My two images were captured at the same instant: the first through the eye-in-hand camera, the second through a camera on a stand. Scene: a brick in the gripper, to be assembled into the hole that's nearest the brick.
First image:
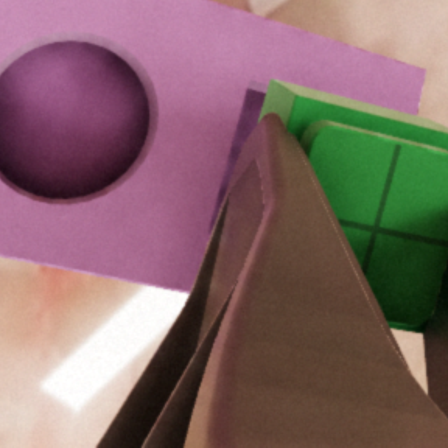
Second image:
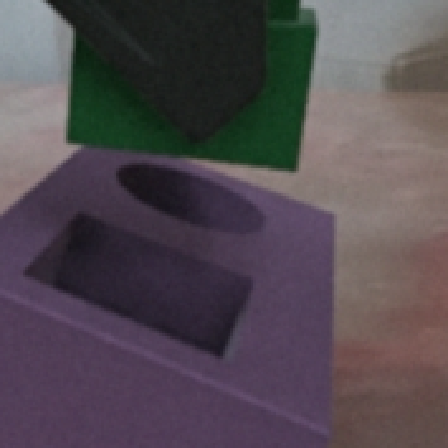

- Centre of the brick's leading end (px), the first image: [329, 185]
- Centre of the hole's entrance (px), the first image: [302, 175]
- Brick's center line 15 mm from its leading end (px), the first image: [356, 211]
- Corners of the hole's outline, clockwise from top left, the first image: [249, 79], [387, 119], [354, 271], [206, 238]
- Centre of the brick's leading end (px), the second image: [189, 134]
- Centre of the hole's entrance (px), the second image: [145, 277]
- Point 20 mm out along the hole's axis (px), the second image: [186, 164]
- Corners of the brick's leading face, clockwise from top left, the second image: [64, 143], [108, 104], [298, 125], [297, 173]
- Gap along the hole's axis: 24.0 mm
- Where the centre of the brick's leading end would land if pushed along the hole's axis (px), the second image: [141, 268]
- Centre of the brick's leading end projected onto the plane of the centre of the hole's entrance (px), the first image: [289, 179]
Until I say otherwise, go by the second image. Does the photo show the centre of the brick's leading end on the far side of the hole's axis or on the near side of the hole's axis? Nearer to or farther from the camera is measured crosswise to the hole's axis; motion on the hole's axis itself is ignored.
Far side
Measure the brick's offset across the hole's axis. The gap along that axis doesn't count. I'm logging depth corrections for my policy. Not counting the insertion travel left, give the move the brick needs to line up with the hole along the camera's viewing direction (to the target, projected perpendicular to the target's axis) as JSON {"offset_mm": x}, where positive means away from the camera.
{"offset_mm": -2.6}
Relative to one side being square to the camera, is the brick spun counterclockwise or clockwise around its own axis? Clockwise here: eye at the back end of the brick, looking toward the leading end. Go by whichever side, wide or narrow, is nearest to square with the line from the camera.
Clockwise
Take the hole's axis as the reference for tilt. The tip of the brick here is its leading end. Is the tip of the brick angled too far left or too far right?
Too far right
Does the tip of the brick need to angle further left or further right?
Further left
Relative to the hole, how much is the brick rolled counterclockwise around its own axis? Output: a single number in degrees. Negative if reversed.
+1.9
